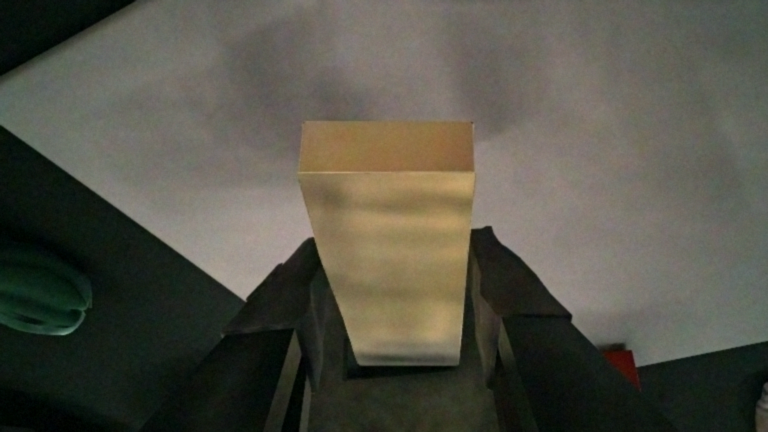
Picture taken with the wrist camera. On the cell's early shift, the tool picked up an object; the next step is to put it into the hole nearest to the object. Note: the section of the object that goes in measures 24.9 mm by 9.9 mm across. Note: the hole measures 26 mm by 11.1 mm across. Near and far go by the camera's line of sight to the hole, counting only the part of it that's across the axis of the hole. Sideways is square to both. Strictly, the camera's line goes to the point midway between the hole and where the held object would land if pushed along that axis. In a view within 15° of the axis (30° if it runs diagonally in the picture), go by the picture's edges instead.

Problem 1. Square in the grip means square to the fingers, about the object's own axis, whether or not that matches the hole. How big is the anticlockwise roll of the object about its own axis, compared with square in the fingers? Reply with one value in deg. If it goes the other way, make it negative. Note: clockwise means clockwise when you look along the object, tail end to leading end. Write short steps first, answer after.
Across its leading end, its midline runs from (359, 346) to (458, 347)
Square in the fingers, that would run from (359, 348) to (458, 345)
So it's rolled about 2° clockwise
So: -2
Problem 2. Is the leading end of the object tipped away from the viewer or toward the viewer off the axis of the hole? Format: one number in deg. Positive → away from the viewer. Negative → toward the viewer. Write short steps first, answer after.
If it were straight, the object would be seen about 29° from end-on
It's seen about 22° from end-on
Its tail end leans 29 - 22 = 7° toward the viewer, so its leading end points away from the viewer
So: 7
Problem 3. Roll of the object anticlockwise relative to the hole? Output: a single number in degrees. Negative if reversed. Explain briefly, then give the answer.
Across its leading end, its midline runs from (359, 346) to (458, 347)
Matched to the hole, that would run from (359, 348) to (458, 345)
So it's rolled about 2° clockwise
So: -2
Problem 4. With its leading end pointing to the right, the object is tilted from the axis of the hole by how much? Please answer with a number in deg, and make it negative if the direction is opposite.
-7
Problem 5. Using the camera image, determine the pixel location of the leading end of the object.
(408, 346)
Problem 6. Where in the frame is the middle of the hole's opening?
(397, 353)
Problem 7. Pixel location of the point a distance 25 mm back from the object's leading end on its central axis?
(404, 302)
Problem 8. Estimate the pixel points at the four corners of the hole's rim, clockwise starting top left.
(348, 339), (448, 328), (450, 369), (346, 379)
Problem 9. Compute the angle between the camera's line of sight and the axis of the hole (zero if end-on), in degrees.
29
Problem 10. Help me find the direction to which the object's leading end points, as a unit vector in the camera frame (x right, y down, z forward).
[0.07, 0.54, 0.84]
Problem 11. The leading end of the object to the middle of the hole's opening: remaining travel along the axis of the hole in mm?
2.8 mm
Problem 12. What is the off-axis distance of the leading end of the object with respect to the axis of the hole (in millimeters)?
3.3
